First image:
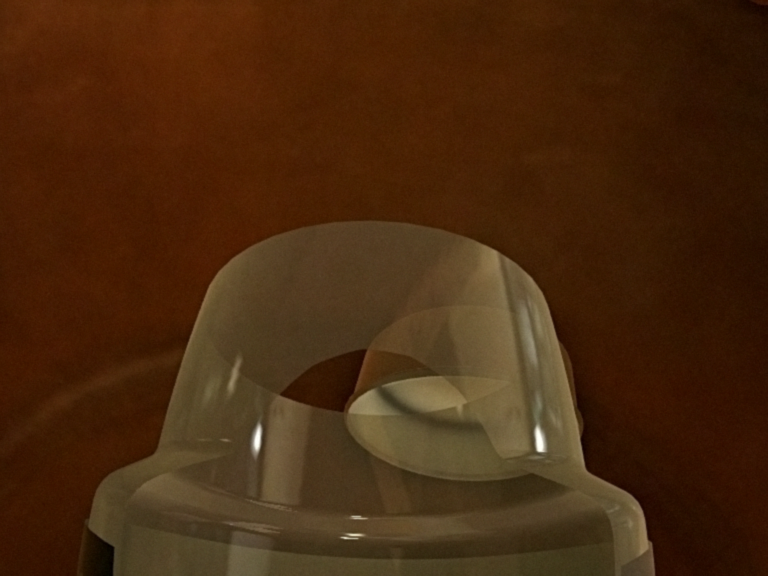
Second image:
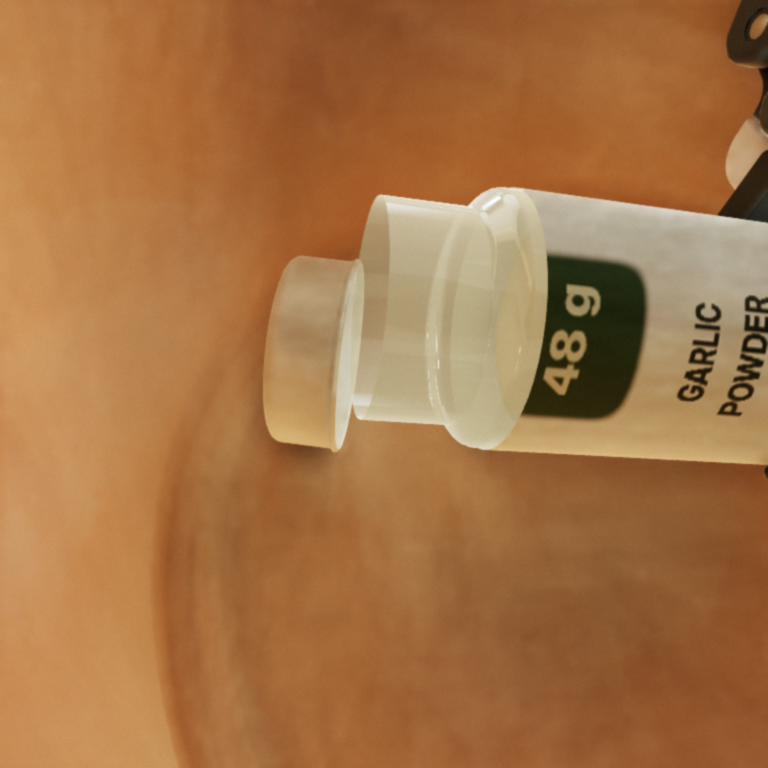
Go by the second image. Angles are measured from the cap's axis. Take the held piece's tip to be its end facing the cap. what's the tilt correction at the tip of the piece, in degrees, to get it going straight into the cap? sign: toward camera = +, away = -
-13°
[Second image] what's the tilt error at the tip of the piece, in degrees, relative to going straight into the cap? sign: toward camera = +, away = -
+13°
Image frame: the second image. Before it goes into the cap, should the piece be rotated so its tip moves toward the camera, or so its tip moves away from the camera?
It should be rotated so its tip moves away from the camera.
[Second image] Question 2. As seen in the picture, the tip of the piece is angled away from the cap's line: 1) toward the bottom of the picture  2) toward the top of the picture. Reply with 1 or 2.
1
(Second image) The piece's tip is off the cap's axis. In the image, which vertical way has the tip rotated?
Down
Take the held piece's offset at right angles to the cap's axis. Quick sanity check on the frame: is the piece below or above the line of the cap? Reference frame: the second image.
Above
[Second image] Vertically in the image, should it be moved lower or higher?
Lower
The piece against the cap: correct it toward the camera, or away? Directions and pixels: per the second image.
away
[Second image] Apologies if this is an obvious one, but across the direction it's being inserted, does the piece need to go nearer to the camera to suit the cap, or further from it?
further
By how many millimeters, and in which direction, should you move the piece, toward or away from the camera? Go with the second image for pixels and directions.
28.5 mm away from the camera
